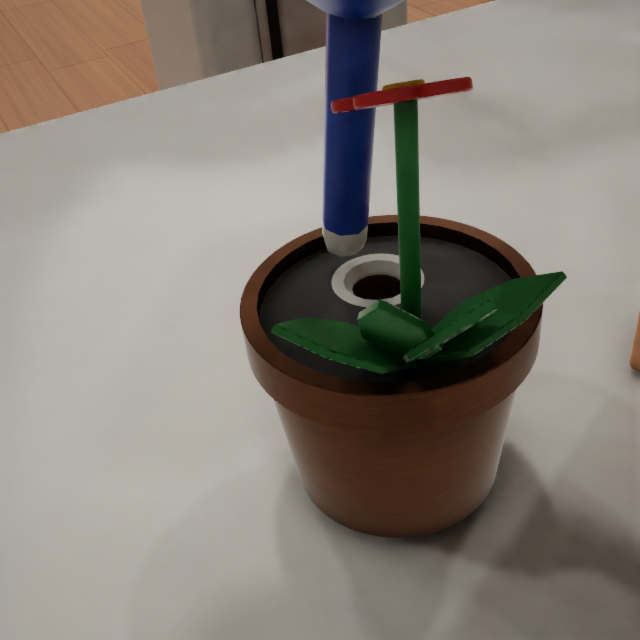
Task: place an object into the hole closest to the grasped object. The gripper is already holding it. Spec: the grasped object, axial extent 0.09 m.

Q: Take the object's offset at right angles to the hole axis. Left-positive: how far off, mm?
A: 7.4 mm
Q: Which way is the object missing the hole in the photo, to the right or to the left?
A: It's missing it to the left.
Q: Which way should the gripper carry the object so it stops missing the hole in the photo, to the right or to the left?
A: It should carry it to the right.
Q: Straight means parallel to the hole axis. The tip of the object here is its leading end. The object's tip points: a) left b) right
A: a
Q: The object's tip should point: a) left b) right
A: b
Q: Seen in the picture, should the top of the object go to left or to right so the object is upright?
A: left
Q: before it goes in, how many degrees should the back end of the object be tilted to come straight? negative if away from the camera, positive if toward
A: -6°
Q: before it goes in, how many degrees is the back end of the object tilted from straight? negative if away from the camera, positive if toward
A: +6°
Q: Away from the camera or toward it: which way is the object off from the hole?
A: away
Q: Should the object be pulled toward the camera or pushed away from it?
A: pulled
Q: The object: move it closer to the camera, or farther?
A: Closer
